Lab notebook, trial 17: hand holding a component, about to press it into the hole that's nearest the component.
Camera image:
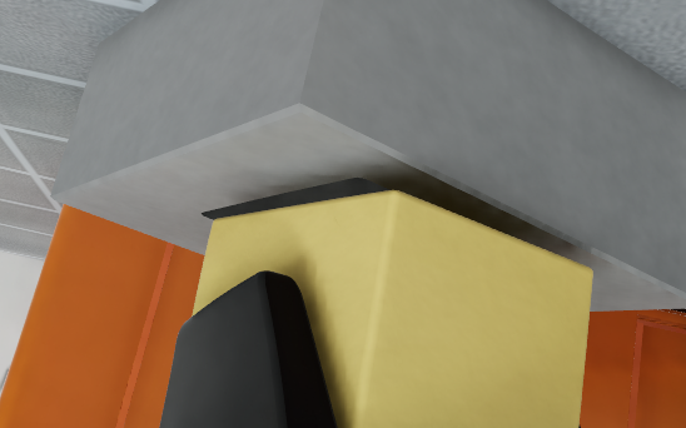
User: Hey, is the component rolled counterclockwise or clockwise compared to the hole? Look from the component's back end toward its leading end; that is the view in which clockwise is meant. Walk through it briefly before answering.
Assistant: Across its leading end, its midline runs from (291, 203) to (484, 273)
Matched to the hole, that would run from (286, 204) to (489, 273)
So it's rolled about 3° clockwise
=> clockwise

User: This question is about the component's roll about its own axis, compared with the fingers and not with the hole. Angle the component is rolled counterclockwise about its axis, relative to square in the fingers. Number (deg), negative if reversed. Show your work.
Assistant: Across its leading end, its midline runs from (291, 203) to (484, 273)
Square in the fingers, that would run from (282, 205) to (494, 273)
So it's rolled about 6° clockwise
=> -6

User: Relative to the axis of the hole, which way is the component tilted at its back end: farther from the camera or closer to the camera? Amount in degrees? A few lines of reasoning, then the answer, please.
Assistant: If it were straight, the component would be seen about 74° from end-on
It's seen about 77° from end-on
Its back end leans 77 - 74 = 3° farther from the camera, so its leading end points closer to the camera
=> 3° farther

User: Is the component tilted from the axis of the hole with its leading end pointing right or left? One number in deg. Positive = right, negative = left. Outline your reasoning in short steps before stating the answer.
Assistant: Leading end at (395, 241)
20 mm back along its center line: (373, 400)
If it were straight, that would be at (365, 398)
The difference has a component of 7.6 px right
At about 8.35 px/mm, that's 7.6 / 8.35 = 0.9 mm
Its back end leans asin(0.9 / 20) = 3° that way, so its leading end points left
=> -3

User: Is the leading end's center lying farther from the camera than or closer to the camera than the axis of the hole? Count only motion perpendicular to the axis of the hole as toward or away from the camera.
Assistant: closer
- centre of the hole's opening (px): (375, 242)
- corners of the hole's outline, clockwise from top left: (197, 213), (357, 175), (572, 274), (387, 287)
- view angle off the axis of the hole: 75°
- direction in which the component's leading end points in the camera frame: [0.17, -0.95, 0.27]

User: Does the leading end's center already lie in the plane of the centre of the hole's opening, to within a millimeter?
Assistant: no
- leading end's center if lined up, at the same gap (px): (369, 270)
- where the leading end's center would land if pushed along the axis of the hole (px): (401, 209)
